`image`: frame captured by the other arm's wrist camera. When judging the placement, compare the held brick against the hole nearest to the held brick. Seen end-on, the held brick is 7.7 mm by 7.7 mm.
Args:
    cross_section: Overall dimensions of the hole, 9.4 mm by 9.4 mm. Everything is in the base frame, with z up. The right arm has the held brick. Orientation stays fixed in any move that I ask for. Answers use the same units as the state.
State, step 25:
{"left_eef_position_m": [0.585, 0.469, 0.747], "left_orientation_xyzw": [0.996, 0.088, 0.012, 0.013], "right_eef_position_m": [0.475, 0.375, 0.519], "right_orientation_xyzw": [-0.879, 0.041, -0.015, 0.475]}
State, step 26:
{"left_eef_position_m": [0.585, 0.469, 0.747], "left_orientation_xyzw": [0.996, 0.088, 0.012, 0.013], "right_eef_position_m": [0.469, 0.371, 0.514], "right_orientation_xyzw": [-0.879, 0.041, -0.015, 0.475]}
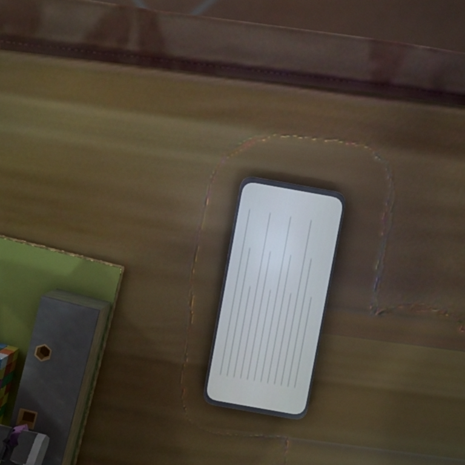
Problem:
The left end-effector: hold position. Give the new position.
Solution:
[0.585, 0.469, 0.747]

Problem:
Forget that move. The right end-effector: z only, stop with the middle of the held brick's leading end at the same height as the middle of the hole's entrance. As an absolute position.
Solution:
[0.469, 0.371, 0.500]

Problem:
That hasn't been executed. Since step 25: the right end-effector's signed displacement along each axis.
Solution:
[-0.006, -0.004, -0.005]
